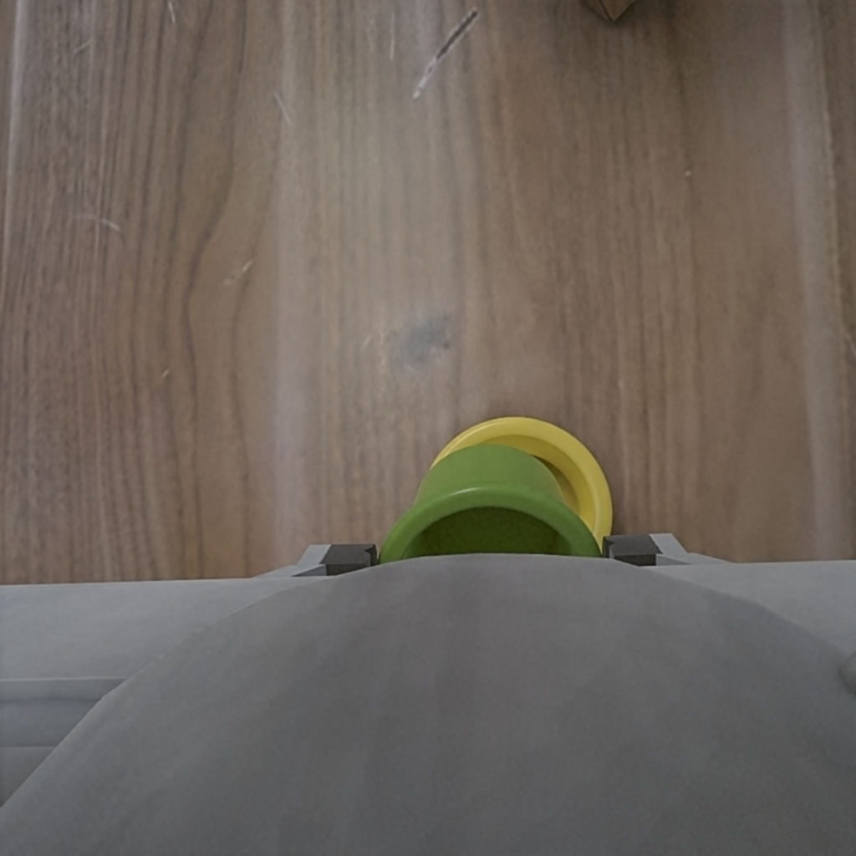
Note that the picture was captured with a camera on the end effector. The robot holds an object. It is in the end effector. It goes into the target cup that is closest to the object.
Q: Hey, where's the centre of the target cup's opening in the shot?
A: [514, 512]
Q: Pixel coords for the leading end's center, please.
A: [489, 511]
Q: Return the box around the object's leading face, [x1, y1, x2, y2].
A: [414, 442, 564, 575]
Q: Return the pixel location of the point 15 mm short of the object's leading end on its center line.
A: [489, 540]
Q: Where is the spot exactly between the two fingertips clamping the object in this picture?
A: [489, 570]
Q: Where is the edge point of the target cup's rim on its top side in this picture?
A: [513, 434]
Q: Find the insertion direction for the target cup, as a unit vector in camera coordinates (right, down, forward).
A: [0.13, 0.12, 0.98]
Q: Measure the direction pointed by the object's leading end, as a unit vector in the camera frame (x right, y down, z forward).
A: [0.06, -0.38, 0.92]
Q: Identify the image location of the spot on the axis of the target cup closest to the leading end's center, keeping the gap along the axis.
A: [512, 510]
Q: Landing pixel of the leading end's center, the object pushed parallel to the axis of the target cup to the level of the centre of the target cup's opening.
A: [493, 513]
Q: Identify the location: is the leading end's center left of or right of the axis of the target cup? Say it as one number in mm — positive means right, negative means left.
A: -6.0
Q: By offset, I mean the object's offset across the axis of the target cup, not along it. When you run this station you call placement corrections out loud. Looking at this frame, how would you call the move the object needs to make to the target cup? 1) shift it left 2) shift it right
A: 2
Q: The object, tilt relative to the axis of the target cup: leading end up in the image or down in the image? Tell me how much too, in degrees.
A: up, 30 degrees
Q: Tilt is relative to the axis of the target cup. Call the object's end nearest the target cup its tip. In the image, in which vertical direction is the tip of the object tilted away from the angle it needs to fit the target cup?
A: Up
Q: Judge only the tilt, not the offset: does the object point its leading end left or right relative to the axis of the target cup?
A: left
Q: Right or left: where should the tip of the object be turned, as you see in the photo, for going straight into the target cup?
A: right
